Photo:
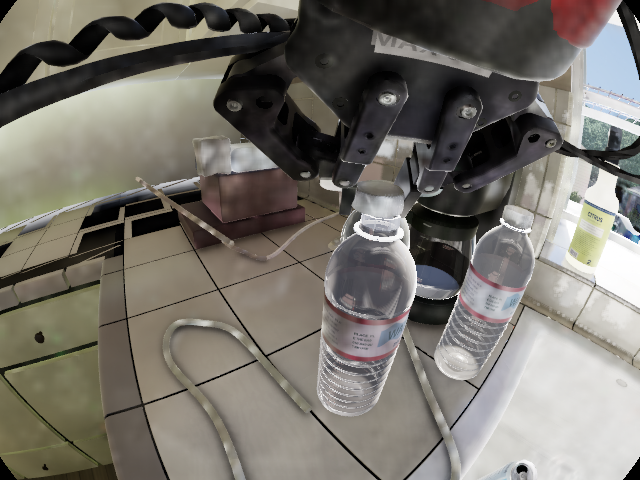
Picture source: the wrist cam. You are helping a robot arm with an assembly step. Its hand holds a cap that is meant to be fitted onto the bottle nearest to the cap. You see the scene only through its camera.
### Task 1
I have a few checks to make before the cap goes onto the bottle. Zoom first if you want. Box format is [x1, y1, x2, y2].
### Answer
[310, 160, 420, 270]
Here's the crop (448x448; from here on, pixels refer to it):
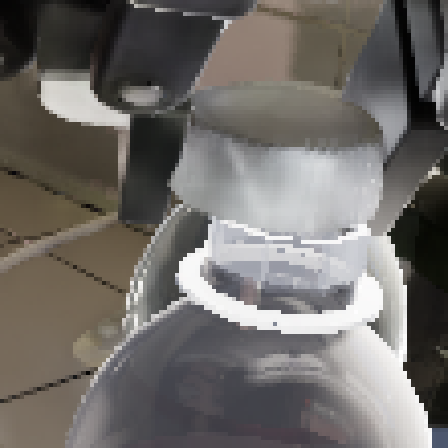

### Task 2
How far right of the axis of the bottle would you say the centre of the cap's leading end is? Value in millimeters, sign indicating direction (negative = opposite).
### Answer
-3

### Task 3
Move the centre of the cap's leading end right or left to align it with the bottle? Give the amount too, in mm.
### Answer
Right, 3 mm

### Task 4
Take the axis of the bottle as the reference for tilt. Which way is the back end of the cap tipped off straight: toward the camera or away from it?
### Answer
The back end is tipped toward the camera.

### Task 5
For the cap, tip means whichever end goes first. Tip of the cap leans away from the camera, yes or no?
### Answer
Yes

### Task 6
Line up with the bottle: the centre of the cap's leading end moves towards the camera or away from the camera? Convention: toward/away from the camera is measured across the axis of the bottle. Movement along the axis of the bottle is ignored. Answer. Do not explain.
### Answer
Away

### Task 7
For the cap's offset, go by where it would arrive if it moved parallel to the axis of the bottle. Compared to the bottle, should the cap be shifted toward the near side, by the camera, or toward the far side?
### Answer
Toward the far side, 8 mm.
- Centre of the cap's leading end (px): (272, 189)
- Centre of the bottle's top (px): (290, 214)
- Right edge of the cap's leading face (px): (377, 205)
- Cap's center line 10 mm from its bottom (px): (281, 121)
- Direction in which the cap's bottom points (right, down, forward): [-0.03, 0.86, 0.50]
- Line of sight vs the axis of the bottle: 71.3°
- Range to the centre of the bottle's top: 16.3 cm
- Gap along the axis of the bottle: 6 mm
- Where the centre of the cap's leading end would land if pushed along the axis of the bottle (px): (267, 230)
